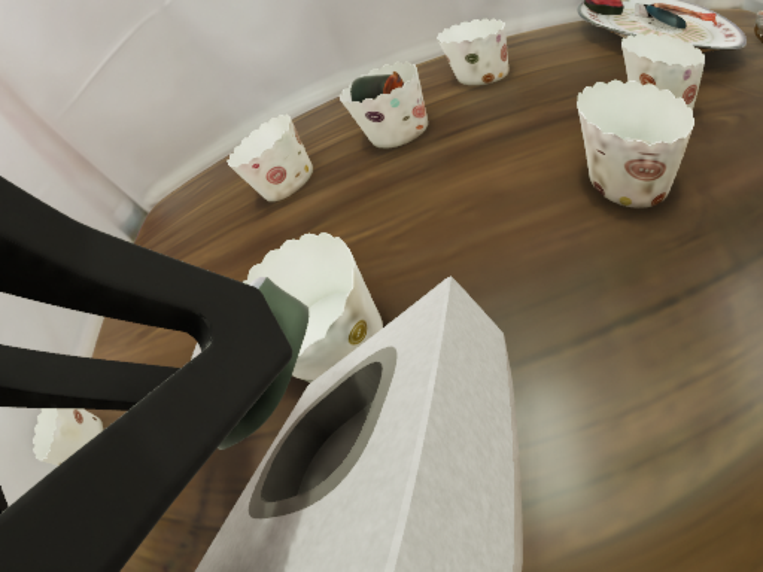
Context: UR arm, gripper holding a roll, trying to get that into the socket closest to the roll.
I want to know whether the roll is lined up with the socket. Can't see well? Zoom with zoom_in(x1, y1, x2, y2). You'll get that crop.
zoom_in(130, 202, 500, 572)
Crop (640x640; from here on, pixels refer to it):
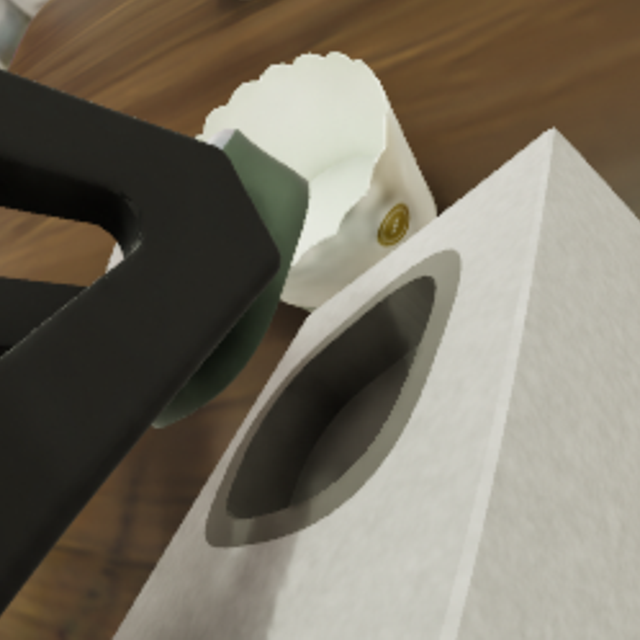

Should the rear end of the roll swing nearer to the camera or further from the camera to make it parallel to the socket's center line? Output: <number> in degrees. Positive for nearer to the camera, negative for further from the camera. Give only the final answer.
-9.6

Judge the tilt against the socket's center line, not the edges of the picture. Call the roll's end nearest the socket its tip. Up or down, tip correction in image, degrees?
Down 10.2°

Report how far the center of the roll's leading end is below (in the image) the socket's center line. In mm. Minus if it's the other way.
-0.7
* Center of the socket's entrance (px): [327, 398]
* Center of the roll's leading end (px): [230, 306]
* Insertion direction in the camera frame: [0.70, 0.70, 0.14]
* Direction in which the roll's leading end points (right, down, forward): [0.72, 0.59, 0.36]
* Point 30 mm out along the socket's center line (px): [147, 235]

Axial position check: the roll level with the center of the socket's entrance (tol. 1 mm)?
No
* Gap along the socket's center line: 16.7 mm
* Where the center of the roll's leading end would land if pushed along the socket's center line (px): [328, 391]
